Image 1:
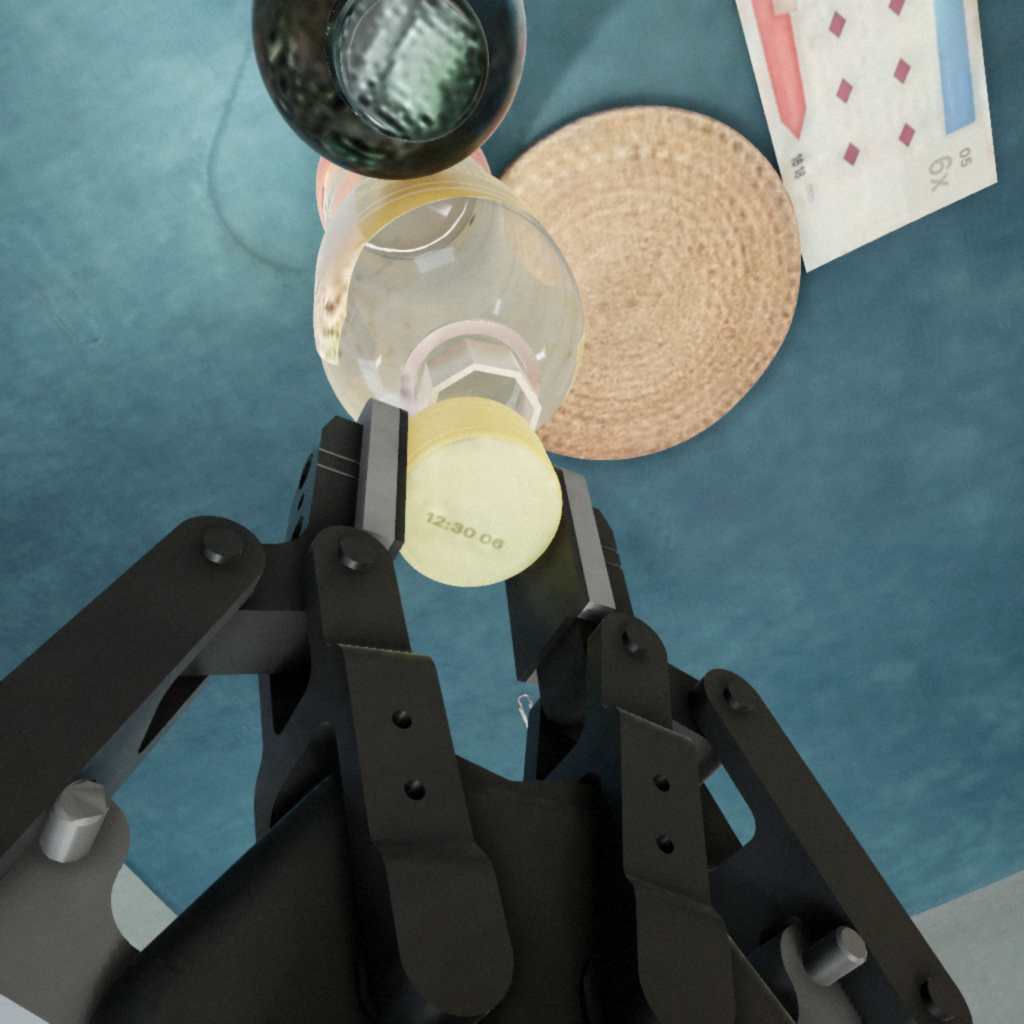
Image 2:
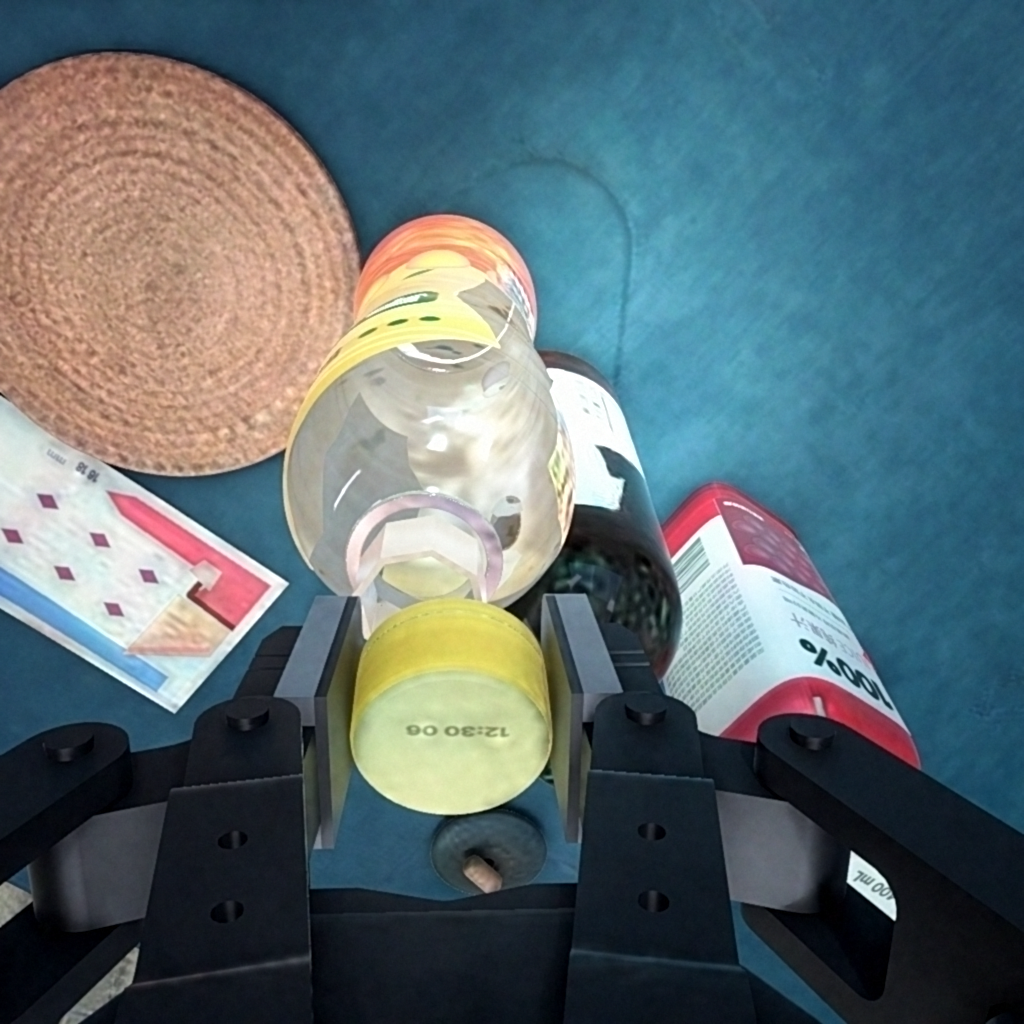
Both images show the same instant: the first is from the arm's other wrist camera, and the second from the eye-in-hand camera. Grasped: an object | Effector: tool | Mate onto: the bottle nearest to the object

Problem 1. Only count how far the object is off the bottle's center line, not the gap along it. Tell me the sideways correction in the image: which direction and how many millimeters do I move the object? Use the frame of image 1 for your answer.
Right, 7 mm
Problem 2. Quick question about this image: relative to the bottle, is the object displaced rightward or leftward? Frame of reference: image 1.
It's displaced leftward.
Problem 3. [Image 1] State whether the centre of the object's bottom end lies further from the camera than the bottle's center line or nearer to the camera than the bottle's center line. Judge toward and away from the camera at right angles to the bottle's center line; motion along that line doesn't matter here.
Nearer
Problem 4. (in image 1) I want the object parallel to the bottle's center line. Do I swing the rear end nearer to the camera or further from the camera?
Further
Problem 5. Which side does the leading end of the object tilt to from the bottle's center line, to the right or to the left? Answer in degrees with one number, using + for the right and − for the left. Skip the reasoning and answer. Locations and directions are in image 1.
-1.0
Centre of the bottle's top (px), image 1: [482, 419]
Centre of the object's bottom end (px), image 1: [463, 472]
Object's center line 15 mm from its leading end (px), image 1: [476, 510]
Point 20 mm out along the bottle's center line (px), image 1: [498, 465]
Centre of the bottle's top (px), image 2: [420, 607]
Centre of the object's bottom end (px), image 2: [452, 671]
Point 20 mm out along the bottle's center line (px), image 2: [413, 675]
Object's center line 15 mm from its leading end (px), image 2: [451, 737]
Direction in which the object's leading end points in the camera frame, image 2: [-0.05, -0.51, 0.86]
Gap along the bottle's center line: 22 mm
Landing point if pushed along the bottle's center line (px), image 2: [454, 595]
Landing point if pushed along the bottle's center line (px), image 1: [448, 420]
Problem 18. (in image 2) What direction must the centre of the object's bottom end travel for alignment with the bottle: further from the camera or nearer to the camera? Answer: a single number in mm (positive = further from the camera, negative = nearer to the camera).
3
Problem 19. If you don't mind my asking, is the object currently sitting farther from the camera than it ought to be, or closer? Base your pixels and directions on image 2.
closer
